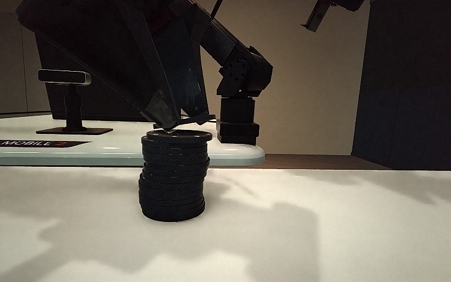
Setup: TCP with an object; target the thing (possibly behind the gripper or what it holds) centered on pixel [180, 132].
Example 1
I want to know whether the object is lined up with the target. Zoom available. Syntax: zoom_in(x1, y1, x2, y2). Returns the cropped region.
zoom_in(120, 50, 280, 210)
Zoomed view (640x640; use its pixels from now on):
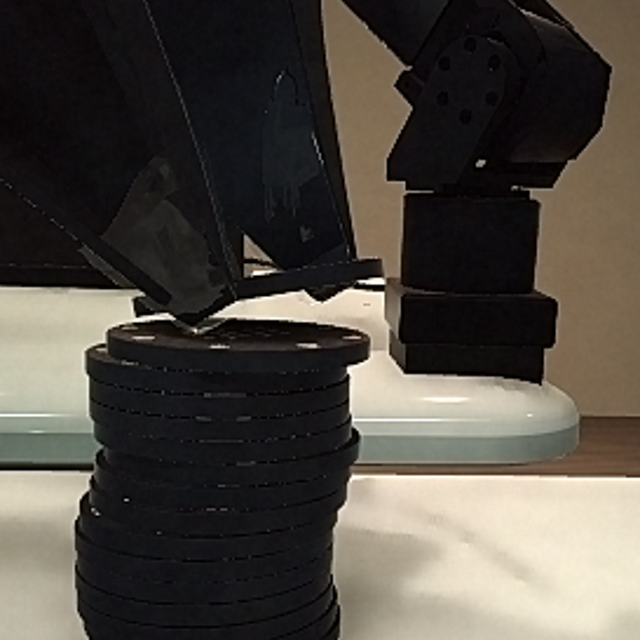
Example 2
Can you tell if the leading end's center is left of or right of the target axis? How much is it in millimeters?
Right, 3.0 mm
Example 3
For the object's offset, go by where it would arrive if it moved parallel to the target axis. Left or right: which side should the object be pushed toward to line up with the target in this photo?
left
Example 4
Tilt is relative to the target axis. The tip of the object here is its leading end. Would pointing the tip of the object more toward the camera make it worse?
Yes
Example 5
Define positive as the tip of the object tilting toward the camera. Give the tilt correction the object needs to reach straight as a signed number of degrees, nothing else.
-5
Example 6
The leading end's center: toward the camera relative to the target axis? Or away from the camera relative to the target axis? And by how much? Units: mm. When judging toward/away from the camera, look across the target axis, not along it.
Can't tell exactly from this view: probably between 1.0 mm away and 14.0 mm away. I'd look again from closer, or from another side.
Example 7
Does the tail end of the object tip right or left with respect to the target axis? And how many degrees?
Left, 11 degrees
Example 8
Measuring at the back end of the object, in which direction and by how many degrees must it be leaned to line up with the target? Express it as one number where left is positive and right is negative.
-11°
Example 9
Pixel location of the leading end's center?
(262, 296)
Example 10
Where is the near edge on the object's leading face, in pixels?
(261, 296)
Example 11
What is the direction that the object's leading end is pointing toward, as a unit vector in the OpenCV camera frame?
[0.16, 0.98, 0.10]
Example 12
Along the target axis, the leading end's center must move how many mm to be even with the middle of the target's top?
4.9 mm
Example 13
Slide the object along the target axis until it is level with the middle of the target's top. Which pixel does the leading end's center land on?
(262, 328)
